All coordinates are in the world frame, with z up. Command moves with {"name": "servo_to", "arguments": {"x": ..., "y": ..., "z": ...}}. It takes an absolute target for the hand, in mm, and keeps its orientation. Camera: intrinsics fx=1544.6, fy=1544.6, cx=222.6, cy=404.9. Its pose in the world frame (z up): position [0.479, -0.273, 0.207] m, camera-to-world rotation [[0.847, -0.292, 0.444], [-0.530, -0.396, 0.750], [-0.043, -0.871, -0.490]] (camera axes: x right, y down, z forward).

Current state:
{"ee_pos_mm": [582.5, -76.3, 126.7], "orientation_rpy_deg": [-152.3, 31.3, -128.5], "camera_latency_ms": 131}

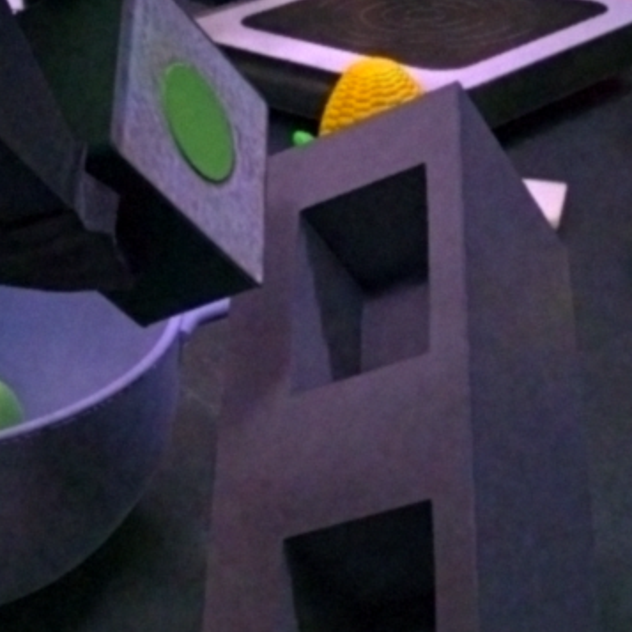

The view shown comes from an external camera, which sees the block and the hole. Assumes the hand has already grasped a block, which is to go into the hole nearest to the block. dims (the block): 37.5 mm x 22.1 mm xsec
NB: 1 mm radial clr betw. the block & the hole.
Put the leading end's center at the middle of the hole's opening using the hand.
{"name": "servo_to", "arguments": {"x": 599.0, "y": -93.8, "z": 118.0}}
